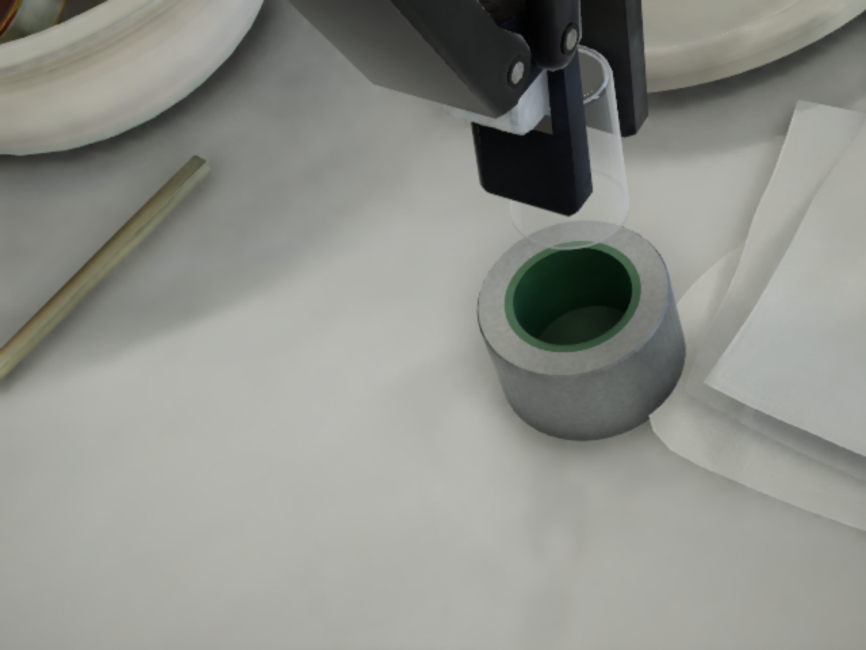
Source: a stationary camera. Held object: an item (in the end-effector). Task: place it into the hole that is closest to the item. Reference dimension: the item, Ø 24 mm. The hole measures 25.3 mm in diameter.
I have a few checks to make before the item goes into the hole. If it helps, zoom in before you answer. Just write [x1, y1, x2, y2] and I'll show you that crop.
[460, 130, 780, 450]
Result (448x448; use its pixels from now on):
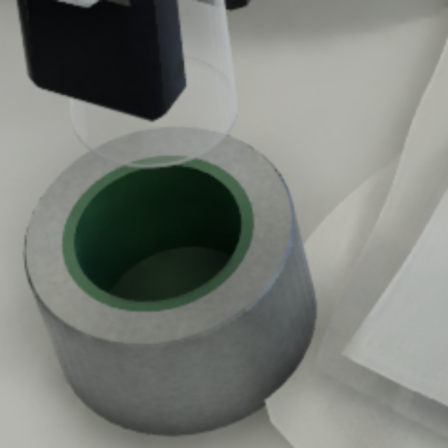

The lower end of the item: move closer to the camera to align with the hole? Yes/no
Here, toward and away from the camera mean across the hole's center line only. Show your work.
Leading end at (154, 110), hole at (157, 232)
Gap along the axis ≈ 21.6 mm
Pushed straight in, it lands at (181, 201)
Its miss has a component of 22.4 px farther from the camera
Scale that way ≈ 5.21 px/mm
Offset = 22.4 / 5.21 = 4.3 mm
=> yes

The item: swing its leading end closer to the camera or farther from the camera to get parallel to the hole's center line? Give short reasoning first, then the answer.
If it were straight, the item would be seen about 41° from end-on
It's seen about 48° from end-on
Its upper end leans 48 - 41 = 7° farther from the camera, so its leading end points closer to the camera
=> farther

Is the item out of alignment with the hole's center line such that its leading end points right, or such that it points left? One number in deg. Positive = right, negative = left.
-8

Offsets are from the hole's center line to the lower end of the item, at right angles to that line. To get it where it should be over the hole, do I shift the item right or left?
left

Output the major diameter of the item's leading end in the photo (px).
167

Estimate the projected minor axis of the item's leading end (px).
111

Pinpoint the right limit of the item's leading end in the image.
(235, 95)

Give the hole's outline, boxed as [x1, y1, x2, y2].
[74, 165, 241, 301]

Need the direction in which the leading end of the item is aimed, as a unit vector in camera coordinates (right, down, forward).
[0.12, 0.70, 0.70]
